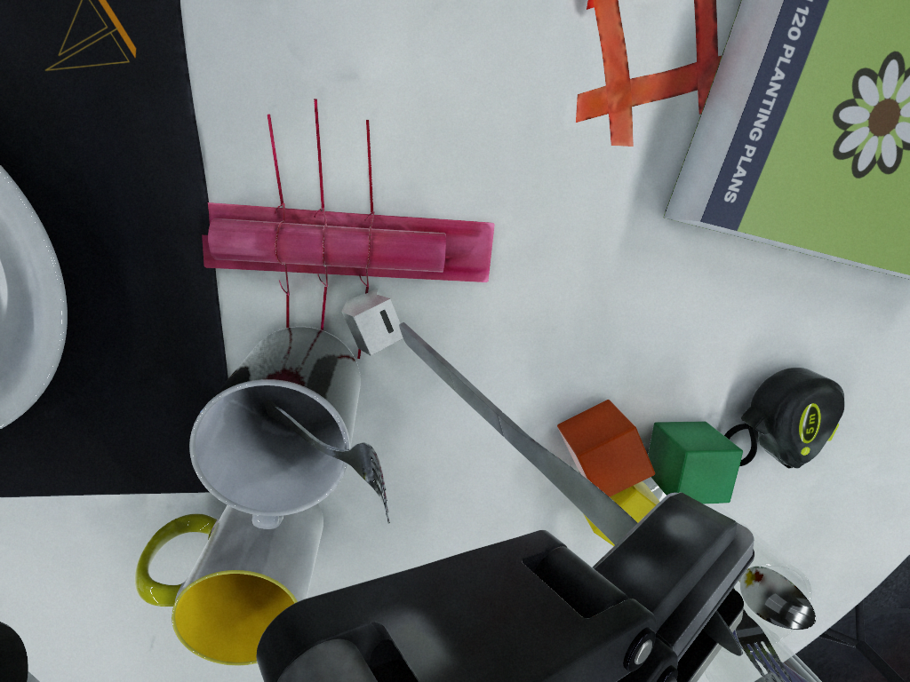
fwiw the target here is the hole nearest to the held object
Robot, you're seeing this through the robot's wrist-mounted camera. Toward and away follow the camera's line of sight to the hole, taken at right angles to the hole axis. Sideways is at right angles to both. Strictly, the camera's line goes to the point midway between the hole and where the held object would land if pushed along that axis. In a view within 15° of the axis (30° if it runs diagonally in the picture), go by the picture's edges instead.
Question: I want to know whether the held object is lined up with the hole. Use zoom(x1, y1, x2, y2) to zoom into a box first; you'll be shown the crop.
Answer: zoom(340, 260, 460, 380)
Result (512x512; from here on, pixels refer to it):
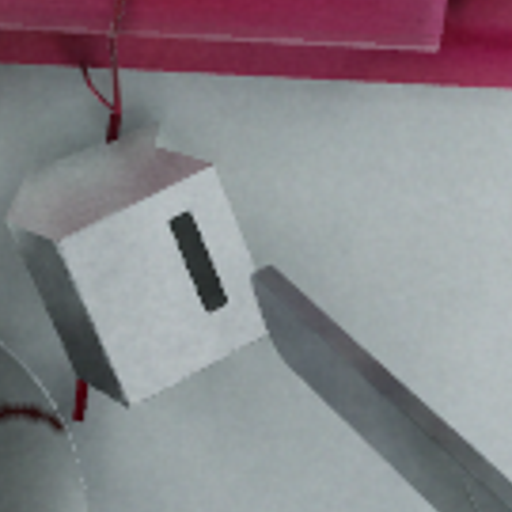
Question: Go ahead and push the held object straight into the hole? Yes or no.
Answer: No. Swing the held object's tail end 9° up in the image, pivoting on its leading end. Shift the held object 1.9 mm up in the image and 1.1 mm farther from the camera. Then push it straight in.
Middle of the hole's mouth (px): (198, 262)
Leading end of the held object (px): (269, 306)
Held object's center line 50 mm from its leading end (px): (416, 440)
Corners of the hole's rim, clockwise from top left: (166, 220), (190, 208), (229, 303), (206, 315)
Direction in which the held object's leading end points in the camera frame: [-0.44, -0.34, 0.83]
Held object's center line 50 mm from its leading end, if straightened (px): (440, 378)
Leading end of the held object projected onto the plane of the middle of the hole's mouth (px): (187, 271)
